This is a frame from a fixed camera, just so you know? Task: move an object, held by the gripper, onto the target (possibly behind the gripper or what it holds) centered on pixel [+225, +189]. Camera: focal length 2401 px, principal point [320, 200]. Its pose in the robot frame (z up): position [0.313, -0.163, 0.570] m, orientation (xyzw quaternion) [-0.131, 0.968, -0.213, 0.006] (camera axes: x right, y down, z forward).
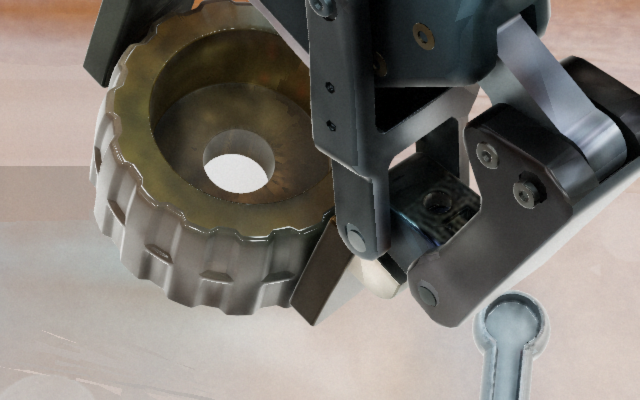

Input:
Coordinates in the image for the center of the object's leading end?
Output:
[233, 187]
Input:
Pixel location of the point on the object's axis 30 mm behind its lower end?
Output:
[248, 118]
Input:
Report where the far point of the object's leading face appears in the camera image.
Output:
[235, 64]
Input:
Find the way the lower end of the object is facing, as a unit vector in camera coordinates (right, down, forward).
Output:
[-0.13, 0.46, 0.88]
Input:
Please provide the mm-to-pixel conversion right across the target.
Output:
4.6
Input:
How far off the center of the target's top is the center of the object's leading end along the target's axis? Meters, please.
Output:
0.0056 m
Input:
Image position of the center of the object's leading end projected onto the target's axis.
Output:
[225, 178]
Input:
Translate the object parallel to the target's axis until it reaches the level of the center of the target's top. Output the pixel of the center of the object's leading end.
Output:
[232, 198]
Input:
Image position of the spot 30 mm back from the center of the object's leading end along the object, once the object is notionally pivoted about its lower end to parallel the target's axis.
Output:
[234, 125]
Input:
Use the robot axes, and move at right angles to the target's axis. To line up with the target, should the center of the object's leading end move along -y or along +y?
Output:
-y
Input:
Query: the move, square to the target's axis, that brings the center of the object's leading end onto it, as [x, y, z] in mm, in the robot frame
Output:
[2.1, -1.5, 0.0]
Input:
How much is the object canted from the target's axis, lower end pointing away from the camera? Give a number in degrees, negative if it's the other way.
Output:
-3
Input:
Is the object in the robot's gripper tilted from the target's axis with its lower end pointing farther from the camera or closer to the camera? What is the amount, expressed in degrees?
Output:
Closer, 3°
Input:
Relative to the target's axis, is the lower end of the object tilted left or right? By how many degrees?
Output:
Left, 5°
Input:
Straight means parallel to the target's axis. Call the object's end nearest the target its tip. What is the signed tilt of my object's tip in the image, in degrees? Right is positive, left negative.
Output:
-5°
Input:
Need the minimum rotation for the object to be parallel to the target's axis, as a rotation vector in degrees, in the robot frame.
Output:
[-4, 4, 0]
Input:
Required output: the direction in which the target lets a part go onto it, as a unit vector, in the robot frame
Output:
[0.00, 0.00, -1.00]
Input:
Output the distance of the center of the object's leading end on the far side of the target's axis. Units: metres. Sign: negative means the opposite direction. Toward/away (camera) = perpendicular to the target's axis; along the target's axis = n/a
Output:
-0.0020
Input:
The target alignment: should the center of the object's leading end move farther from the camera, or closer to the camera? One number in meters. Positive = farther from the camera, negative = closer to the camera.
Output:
0.0020
